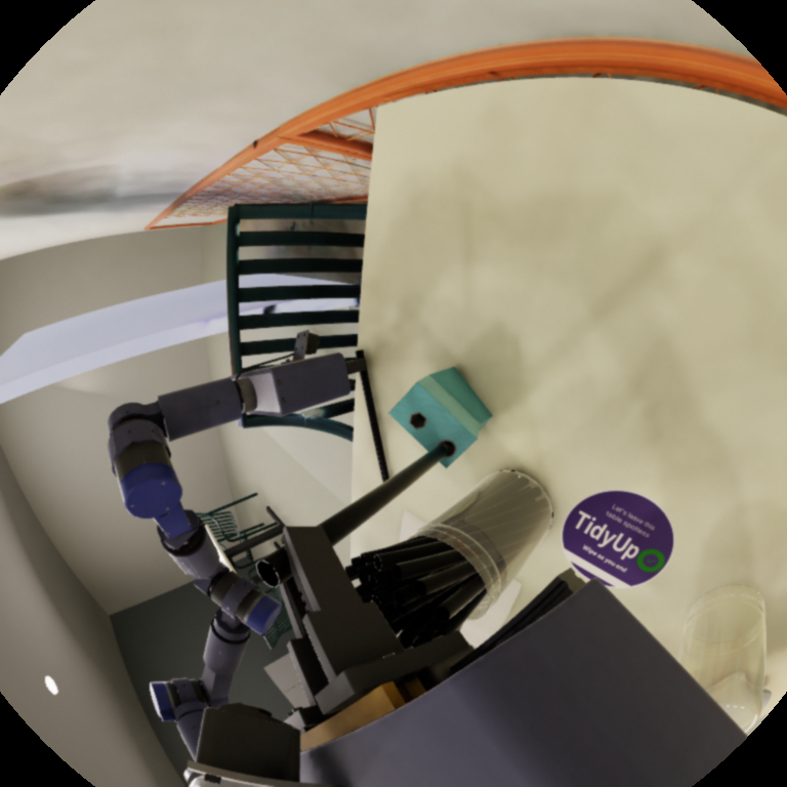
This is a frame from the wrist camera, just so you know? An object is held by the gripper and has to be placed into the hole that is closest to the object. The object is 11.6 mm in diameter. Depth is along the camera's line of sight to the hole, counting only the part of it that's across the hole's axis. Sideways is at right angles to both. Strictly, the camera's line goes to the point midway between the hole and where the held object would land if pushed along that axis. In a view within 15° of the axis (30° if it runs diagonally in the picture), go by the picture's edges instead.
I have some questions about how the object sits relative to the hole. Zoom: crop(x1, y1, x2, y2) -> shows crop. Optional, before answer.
crop(390, 410, 500, 520)
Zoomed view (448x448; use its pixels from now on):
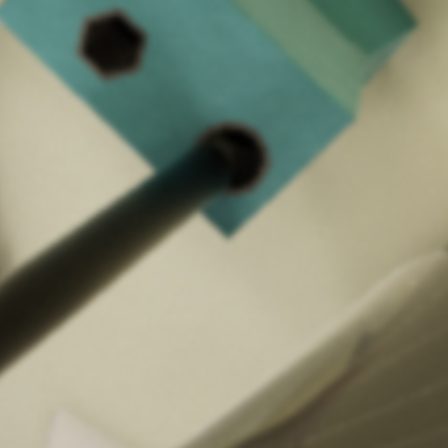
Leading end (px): [205, 170]
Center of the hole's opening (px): [231, 159]
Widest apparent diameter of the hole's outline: 65 px
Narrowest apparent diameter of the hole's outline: 60 px
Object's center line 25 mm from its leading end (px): [165, 201]
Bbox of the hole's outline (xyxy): [199, 128, 263, 189]
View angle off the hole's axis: 20.1°
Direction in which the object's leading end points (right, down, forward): [0.43, -0.08, 0.90]

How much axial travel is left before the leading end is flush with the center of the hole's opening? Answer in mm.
Unclear from this far: roughly 0 to 13 mm. A closer look would help.
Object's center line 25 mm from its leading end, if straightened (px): [184, 212]
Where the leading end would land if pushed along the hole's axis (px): [207, 166]

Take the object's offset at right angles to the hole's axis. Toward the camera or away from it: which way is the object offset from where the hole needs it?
Away

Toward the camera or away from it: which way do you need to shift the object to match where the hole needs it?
Toward
